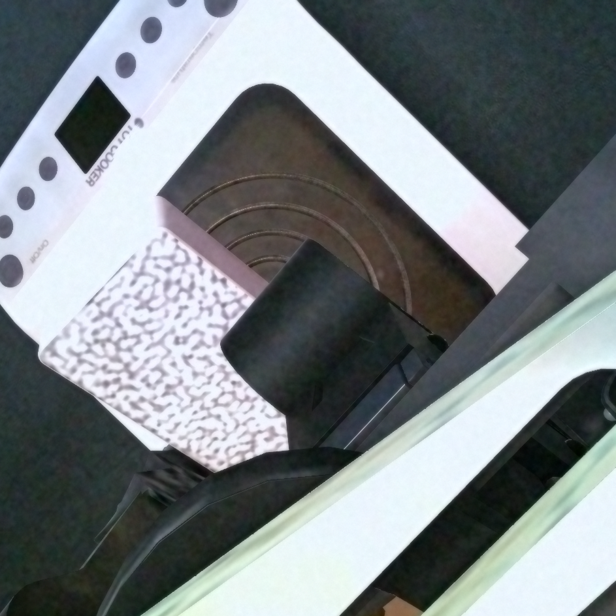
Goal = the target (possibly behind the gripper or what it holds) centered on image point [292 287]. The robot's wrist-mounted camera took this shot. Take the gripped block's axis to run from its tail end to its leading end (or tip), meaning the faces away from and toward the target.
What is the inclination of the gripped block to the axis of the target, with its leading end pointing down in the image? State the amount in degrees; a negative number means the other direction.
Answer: -11
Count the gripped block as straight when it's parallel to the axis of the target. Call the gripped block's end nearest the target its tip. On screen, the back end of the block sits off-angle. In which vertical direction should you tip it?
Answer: Up
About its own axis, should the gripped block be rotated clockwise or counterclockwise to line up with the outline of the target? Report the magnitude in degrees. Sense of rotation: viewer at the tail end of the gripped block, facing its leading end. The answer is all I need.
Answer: counterclockwise, 2°
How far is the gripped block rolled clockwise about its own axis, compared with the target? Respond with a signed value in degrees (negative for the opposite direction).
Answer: 2
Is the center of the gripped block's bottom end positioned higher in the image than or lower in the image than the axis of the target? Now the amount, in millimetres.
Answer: higher, 7 mm
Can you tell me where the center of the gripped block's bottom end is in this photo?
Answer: (220, 343)
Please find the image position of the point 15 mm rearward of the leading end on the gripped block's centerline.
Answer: (228, 375)
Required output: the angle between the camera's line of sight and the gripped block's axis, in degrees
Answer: 29°
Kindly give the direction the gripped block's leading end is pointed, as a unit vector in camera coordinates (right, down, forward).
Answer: [-0.18, -0.46, 0.87]
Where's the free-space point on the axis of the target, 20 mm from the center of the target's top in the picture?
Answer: (278, 301)
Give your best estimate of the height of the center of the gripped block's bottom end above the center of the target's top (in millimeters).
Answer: 90 mm
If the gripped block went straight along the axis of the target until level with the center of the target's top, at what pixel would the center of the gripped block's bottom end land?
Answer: (300, 266)
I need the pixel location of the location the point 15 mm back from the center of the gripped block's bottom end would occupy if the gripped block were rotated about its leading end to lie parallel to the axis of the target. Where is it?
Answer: (199, 363)
